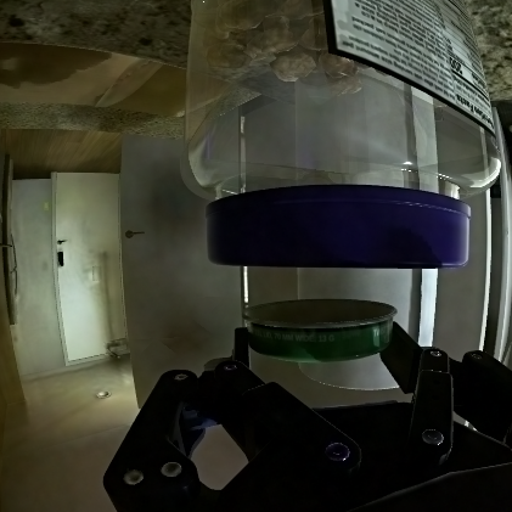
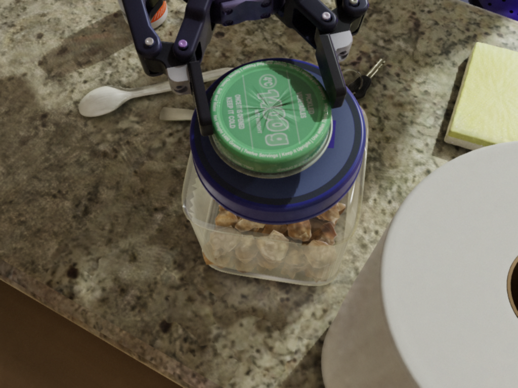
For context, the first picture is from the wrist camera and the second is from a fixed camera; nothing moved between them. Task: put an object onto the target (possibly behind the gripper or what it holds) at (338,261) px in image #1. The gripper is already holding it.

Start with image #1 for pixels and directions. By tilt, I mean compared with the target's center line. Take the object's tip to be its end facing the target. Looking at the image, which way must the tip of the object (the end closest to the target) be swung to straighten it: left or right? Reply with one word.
right
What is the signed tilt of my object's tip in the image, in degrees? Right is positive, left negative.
-2°
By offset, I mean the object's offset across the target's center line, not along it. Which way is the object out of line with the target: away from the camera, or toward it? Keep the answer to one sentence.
It is out of line away from the camera.
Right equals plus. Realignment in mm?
8.6 mm
